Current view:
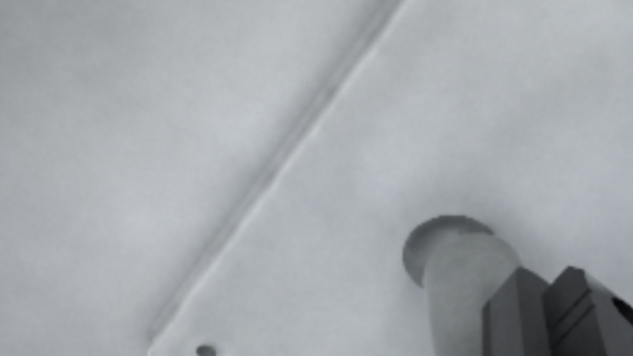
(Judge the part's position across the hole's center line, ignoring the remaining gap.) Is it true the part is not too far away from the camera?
Yes
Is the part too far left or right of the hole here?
right
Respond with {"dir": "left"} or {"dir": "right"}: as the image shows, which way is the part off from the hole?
{"dir": "right"}
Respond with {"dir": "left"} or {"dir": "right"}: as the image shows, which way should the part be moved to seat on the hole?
{"dir": "left"}
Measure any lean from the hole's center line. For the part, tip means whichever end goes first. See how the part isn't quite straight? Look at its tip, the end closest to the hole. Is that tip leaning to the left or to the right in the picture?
Left
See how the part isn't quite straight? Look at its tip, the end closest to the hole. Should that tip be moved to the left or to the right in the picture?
Right
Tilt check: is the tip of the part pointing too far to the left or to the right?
left
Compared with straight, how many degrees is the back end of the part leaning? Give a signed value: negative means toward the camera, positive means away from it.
-8°
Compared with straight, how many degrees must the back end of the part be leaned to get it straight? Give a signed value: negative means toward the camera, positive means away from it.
+8°
